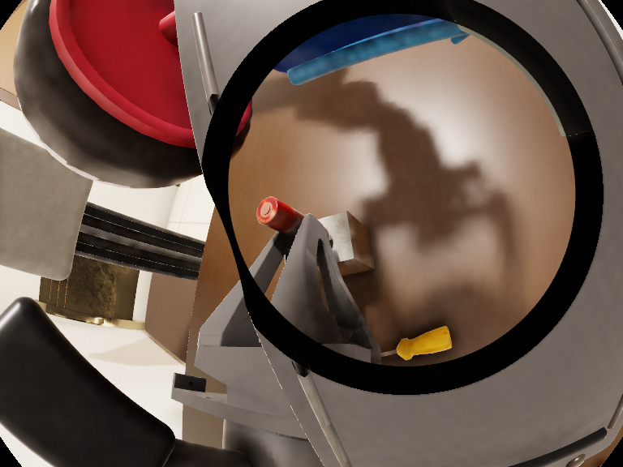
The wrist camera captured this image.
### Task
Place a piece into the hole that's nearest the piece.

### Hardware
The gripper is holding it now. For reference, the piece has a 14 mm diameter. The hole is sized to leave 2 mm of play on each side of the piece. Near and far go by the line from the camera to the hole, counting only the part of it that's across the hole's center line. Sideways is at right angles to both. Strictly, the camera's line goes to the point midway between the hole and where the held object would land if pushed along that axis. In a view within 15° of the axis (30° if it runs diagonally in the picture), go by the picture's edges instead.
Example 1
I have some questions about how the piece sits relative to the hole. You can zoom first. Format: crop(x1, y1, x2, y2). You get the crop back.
crop(270, 190, 370, 290)
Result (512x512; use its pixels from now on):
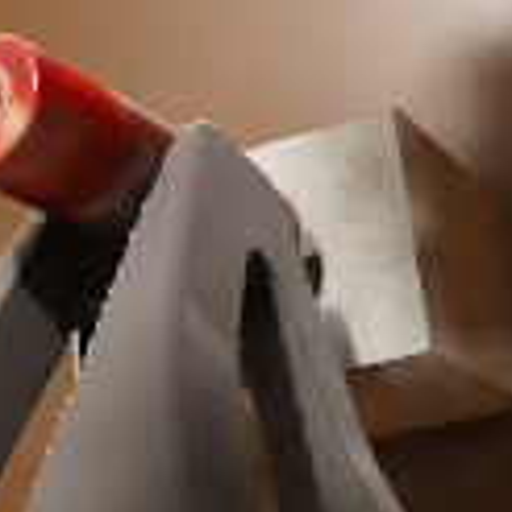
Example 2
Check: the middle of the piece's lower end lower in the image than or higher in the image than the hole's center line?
Higher
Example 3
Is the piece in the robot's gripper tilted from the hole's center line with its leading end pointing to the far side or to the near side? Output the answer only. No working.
Near side
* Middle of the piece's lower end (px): (252, 241)
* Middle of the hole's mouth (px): (257, 278)
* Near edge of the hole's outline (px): (314, 308)
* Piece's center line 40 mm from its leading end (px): (42, 134)
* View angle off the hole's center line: 30 deg
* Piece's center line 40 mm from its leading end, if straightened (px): (62, 139)
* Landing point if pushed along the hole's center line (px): (273, 252)
